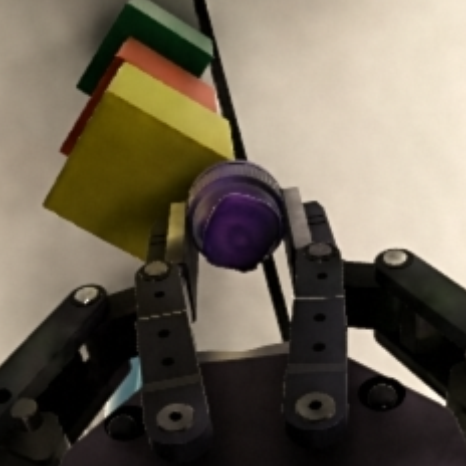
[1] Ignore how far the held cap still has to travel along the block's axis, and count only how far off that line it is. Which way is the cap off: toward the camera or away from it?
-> Away from the camera, 2 mm.
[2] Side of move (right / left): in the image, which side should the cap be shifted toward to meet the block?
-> Left
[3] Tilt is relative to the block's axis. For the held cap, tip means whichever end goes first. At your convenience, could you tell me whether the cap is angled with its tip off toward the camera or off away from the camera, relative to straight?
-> Away
